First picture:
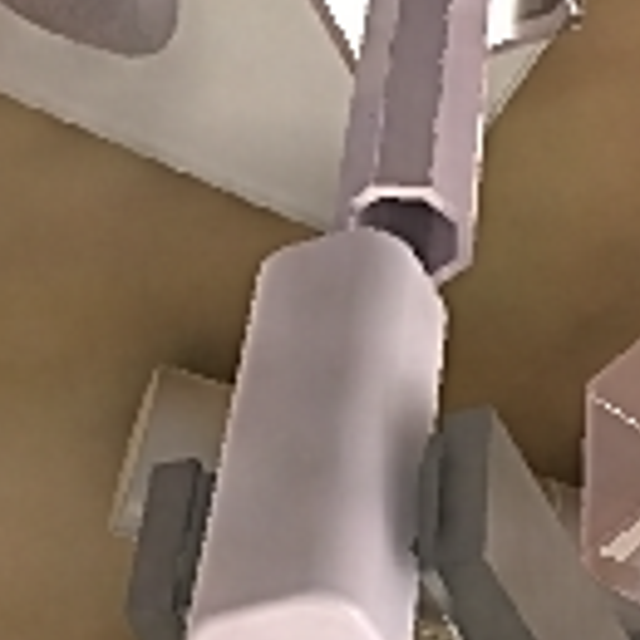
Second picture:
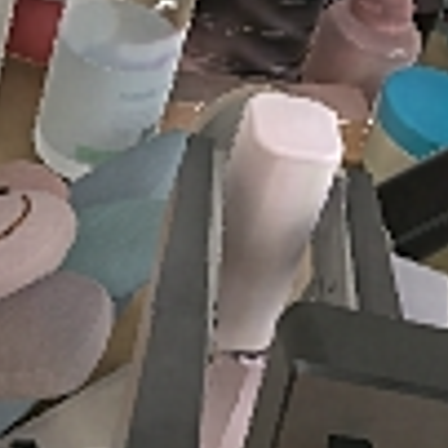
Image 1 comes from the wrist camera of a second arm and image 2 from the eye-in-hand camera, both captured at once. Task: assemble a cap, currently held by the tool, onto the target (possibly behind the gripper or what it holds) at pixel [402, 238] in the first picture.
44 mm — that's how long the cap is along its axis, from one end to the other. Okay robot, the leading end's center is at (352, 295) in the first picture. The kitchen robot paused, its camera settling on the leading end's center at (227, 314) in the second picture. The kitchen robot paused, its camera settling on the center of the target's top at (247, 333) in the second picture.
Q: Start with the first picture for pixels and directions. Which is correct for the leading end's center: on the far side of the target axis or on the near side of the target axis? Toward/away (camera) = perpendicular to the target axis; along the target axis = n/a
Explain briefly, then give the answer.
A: The first picture: leading end at (352, 295), target at (402, 238)
The second picture: leading end at (227, 314), target at (247, 333)
Let g be the gap along the axis, d the offset away from the first picture's camera, and s the offset to the right in the first picture
s ≈ -4.1 mm
In the first picture it looks 6.0 mm out along the axis: 0.68 g + 0.73 d + 0.01 s = 6.0
In the second picture it looks 1.7 mm out along the axis: 0.7 g - 0.71 d - 0.11 s = 1.7
Solving: g = 5.2 mm, d = 3.4 mm
Final answer: far side
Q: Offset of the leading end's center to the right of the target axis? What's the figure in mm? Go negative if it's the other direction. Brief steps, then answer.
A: Leading end at (352, 295), target at (402, 238)
Gap along the axis ≈ 5.2 mm
Pushed straight on, it lands at (357, 258)
Its miss has a component of 41.9 px left
Scale that way ≈ 10.26 px/mm
Offset = 41.9 / 10.26 = 4.1 mm
Final answer: -4.1
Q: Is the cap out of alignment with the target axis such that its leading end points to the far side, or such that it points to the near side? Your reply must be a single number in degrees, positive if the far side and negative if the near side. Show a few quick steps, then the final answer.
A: If it were straight, the cap would be seen about 45° from end-on
It's seen about 44° from end-on
Its back end leans 45 - 44 = 1° to the near side, so its leading end points to the far side
Final answer: 1
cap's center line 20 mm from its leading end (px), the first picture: (328, 452)
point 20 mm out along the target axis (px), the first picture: (383, 391)
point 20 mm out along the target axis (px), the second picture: (277, 253)
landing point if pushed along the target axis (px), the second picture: (220, 334)
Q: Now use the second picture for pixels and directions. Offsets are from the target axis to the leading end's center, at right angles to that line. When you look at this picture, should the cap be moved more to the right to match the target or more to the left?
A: right
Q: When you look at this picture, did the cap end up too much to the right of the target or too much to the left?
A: left
